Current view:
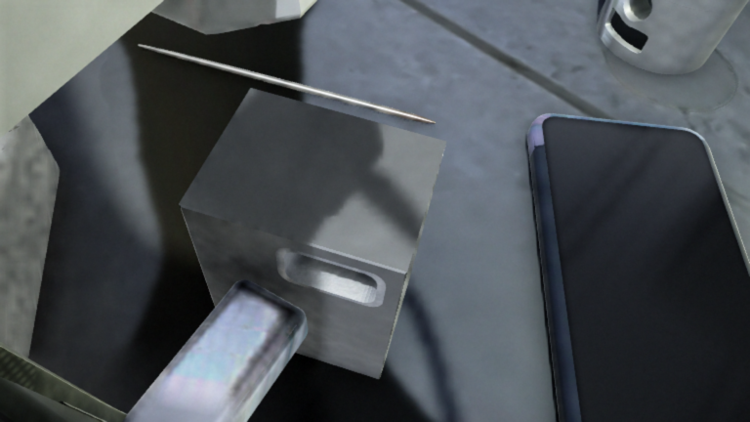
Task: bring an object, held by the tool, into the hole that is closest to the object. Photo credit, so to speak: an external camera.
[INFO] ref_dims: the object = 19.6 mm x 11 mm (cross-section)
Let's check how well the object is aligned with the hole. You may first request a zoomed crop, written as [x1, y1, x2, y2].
[180, 132, 470, 422]
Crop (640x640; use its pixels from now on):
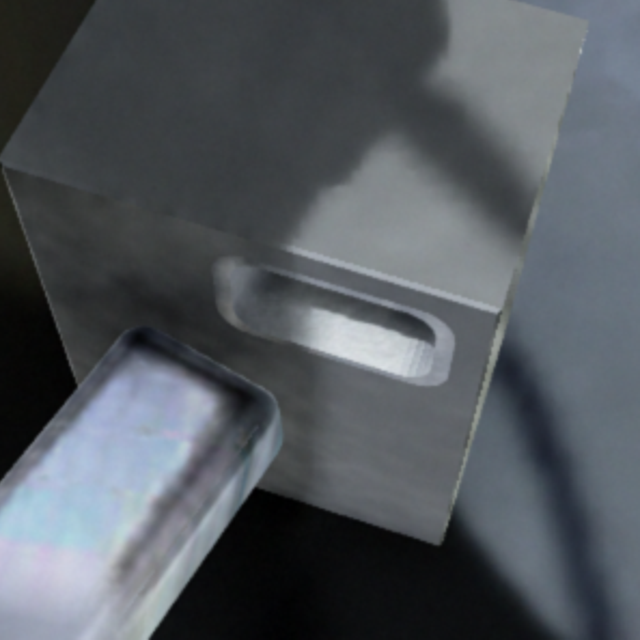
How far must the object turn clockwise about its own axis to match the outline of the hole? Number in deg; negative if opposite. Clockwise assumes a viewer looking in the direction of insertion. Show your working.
Across its leading end, its midline runs from (144, 333) to (289, 414)
Matched to the hole, that would run from (143, 330) to (289, 417)
So it's rolled about 3° counterclockwise
So: 3
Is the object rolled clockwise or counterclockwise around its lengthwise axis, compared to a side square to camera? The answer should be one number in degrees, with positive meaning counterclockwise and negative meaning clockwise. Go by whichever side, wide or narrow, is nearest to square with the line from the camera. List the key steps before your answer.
Across its leading end, its midline runs from (144, 333) to (289, 414)
Square to the camera, that would run from (143, 319) to (286, 425)
So it's rolled about 22° counterclockwise
So: 22
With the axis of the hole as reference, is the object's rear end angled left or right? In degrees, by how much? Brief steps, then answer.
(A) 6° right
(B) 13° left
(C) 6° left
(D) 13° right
Leading end at (215, 373)
20 mm back along its center line: (95, 531)
If it were straight, that would be at (137, 551)
The difference has a component of 46.9 px left
At about 10.33 px/mm, that's 46.9 / 10.33 = 4.5 mm
Its rear end leans asin(4.5 / 20) = 13° that way, so its leading end points right
So: B
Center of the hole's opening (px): (331, 323)
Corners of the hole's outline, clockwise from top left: (227, 258), (439, 322), (428, 384), (234, 324)
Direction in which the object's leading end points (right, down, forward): [0.50, -0.70, 0.51]
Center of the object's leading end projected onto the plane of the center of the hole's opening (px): (248, 298)
